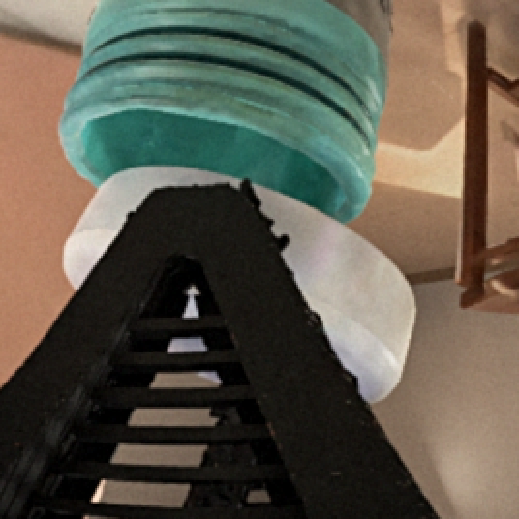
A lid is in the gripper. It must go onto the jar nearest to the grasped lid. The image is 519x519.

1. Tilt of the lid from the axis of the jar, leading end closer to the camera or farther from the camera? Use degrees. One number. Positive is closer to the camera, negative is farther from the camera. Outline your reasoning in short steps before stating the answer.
If it were straight, the lid would be seen about 77° from end-on
It's seen about 67° from end-on
Its tail end leans 77 - 67 = 10° closer to the camera, so its leading end points farther from the camera
Answer: -10

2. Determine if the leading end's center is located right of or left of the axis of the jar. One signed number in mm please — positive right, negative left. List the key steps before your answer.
Leading end at [248, 274], jar at [208, 186]
Gap along the axis ≈ 16.5 mm
Pushed straight on, it lands at [260, 200]
Its miss has a component of 54.0 px right
Scale that way ≈ 4.72 px/mm
Offset = 54.0 / 4.72 = 11.4 mm
Answer: 11.4

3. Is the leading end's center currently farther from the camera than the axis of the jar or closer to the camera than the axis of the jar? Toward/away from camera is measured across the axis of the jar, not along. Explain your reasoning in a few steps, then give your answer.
Leading end at [248, 274], jar at [208, 186]
Gap along the axis ≈ 16.5 mm
Pushed straight on, it lands at [260, 200]
Its miss has a component of 3.9 px farther from the camera
Scale that way ≈ 1.66 px/mm
Offset = 3.9 / 1.66 = 2.3 mm
Answer: farther

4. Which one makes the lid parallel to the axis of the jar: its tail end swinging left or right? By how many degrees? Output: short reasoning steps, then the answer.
Leading end at [248, 274]
10 mm back along its center line: [230, 316]
If it were straight, that would be at [239, 321]
The difference has a component of 10.4 px left
At about 5.08 px/mm, that's 10.4 / 5.08 = 2.0 mm
Its tail end leans asin(2.0 / 10) = 12° that way, so its leading end points right
Answer: right, 12 deg
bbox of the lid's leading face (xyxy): [96, 165, 415, 346]
